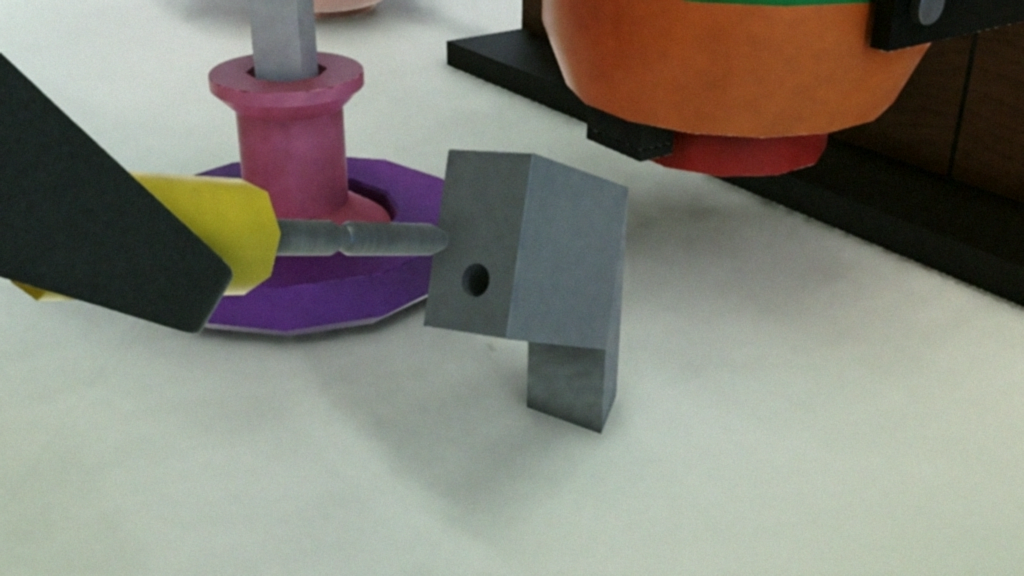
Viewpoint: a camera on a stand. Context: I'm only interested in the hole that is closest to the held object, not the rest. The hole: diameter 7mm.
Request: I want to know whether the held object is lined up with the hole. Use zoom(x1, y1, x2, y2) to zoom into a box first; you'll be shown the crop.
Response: zoom(300, 100, 580, 380)
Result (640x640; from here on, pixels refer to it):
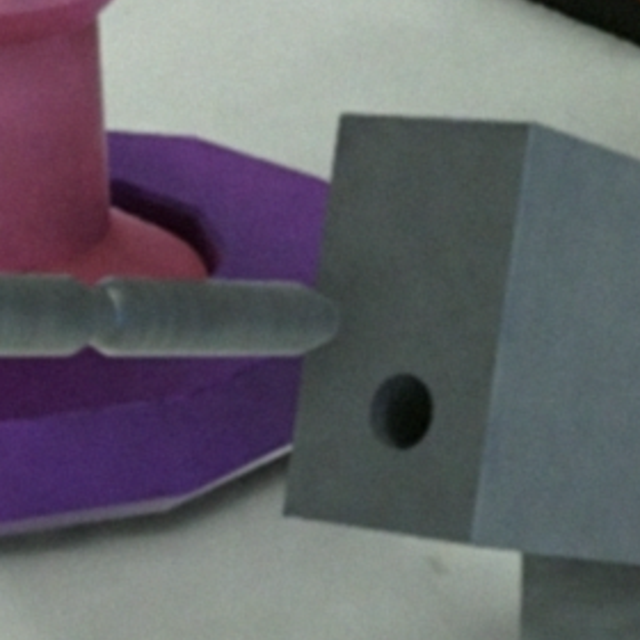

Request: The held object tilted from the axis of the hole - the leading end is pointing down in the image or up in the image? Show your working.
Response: Leading end at [327, 319]
30 mm back along its center line: [60, 315]
If it were straight, that would be at [85, 267]
The difference has a component of 51.9 px down in the image
At about 13.44 px/mm, that's 51.9 / 13.44 = 3.9 mm
Its rear end leans asin(3.9 / 30) = 7° that way, so its leading end points up in the image
Answer: Up

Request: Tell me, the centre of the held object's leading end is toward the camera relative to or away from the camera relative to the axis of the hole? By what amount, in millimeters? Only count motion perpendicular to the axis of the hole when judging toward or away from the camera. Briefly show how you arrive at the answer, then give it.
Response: Leading end at [327, 319], hole at [401, 411]
Gap along the axis ≈ 17.9 mm
Pushed straight in, it lands at [447, 345]
Its miss has a component of 32.6 px toward the camera
Scale that way ≈ 9.1 px/mm
Offset = 32.6 / 9.1 = 3.6 mm
Answer: 3.6 mm toward

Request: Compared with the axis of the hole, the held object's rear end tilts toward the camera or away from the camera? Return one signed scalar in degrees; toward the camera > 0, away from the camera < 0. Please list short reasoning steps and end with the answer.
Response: Leading end at [327, 319]
30 mm back along its center line: [60, 315]
If it were straight, that would be at [85, 267]
The difference has a component of 18.7 px away from the camera
At about 9.94 px/mm, that's 18.7 / 9.94 = 1.9 mm
Its rear end leans asin(1.9 / 30) = 4° that way, so its leading end points toward the camera
Answer: -4

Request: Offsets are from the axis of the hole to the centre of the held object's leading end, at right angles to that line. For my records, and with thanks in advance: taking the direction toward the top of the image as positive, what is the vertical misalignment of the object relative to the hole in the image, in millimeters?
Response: +6.6 mm

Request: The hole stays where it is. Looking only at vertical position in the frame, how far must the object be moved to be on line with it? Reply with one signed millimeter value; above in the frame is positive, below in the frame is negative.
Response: -6.6 mm
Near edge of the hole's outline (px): [432, 418]
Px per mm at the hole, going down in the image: 11.1
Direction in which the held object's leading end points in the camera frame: [0.62, -0.02, 0.79]
